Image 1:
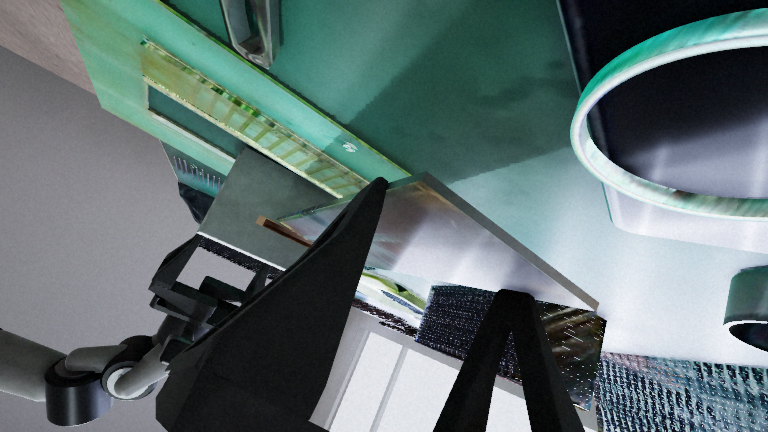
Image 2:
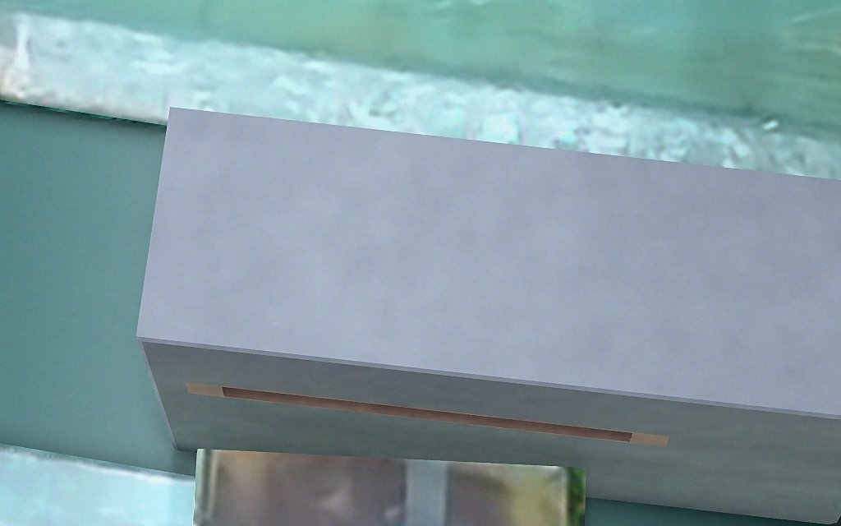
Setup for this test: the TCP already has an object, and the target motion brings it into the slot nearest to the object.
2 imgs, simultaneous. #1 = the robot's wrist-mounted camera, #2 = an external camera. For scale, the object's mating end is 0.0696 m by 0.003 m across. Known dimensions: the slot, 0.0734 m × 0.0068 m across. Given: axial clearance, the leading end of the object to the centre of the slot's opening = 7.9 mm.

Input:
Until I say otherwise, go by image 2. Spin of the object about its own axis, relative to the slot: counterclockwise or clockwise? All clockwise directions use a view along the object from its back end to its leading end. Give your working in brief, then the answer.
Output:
Across its leading end, its midline runs from [197, 443] to [584, 470]
Matched to the slot, that would run from [198, 450] to [586, 463]
So it's rolled about 7° clockwise
Final answer: Clockwise
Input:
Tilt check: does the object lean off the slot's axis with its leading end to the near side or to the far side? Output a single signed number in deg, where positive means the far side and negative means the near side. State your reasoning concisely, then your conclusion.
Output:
Leading end at [392, 457]
10 mm back along its center line: [389, 511]
If it were straight, that would be at [385, 511]
The difference has a component of 0.6 px to the near side
At about 1.2 px/mm, that's 0.6 / 1.2 = 0.5 mm
Its back end leans asin(0.5 / 10) = 3° that way, so its leading end points to the far side
Final answer: 3
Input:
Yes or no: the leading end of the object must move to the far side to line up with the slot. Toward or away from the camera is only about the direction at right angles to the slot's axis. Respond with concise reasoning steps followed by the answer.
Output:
Image 2: leading end at [392, 457], slot at [426, 414]
Image 1: leading end at [311, 240], slot at [302, 240]
Let g be the gap along the axis, d the offset away from image 2's camera, and s the offset to the right in image 2
s ≈ -5.2 mm
In image 2 it looks 8.3 mm out along the axis: 0.97 g + 0.24 d = 8.3
In image 1 it looks 0.1 mm across the axis (down is positive): -0.88 d - 0.47 s = 0.1
Solving: g = 7.9 mm, d = 2.7 mm
Final answer: No
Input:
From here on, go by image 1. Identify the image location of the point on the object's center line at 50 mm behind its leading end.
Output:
[325, 240]
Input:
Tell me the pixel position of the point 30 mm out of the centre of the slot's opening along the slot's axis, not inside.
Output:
[312, 240]
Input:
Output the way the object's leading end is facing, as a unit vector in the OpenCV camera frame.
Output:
[-0.38, 0.05, 0.92]
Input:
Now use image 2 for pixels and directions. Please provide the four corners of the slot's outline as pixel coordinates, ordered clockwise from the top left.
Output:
[221, 386], [632, 432], [630, 442], [224, 396]
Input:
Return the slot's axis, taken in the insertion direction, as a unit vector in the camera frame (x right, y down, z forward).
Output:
[0.12, -0.95, 0.29]
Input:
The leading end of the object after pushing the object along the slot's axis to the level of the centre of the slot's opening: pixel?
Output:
[397, 414]
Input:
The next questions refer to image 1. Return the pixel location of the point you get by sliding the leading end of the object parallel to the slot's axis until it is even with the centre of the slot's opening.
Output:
[308, 240]
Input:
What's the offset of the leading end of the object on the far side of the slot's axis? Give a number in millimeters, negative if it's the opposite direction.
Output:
5.8
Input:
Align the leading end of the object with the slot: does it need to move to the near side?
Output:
Yes
